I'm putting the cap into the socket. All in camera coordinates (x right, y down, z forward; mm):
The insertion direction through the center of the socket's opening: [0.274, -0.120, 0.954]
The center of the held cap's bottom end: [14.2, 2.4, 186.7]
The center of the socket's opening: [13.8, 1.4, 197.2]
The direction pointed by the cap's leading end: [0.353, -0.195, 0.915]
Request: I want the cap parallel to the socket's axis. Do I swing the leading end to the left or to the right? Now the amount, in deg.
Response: 5 degrees left

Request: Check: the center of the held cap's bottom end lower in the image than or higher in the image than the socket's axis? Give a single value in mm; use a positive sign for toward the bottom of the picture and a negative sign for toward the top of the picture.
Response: -0.3

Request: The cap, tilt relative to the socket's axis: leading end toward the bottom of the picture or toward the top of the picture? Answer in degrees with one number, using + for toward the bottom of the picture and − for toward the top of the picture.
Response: -5

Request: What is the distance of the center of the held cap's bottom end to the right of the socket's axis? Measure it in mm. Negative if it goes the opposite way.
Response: 3.2
